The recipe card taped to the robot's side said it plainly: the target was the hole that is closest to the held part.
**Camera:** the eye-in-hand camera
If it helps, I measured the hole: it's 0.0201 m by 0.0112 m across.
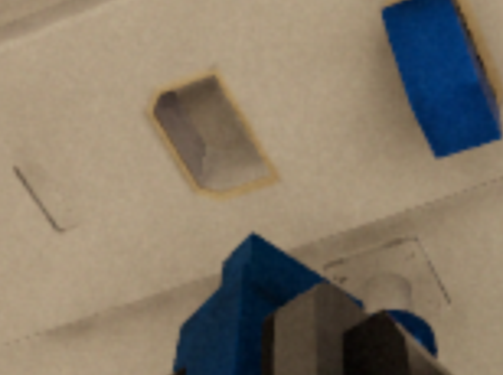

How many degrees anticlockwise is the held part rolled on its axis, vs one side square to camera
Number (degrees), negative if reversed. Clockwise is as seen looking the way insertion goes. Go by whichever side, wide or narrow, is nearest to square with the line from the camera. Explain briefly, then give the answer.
Across its leading end, its midline runs from (232, 252) to (343, 321)
Square to the camera, that would run from (218, 283) to (359, 291)
So it's rolled about 36° clockwise
So: -36

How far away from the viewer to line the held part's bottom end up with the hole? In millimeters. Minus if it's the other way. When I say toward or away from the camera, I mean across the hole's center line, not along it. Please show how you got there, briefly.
Leading end at (288, 287), hole at (209, 140)
Gap along the axis ≈ 34.0 mm
Pushed straight in, it lands at (289, 127)
Its miss has a component of 18.6 px toward the viewer
Scale that way ≈ 5.58 px/mm
Offset = 18.6 / 5.58 = 3.3 mm
So: +3.3

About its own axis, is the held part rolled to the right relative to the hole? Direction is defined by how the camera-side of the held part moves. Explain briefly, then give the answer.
Across its leading end, its midline runs from (232, 252) to (343, 321)
Matched to the hole, that would run from (258, 236) to (317, 335)
So it's rolled about 28° to the left
So: no
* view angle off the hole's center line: 35°
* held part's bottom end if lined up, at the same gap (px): (189, 301)
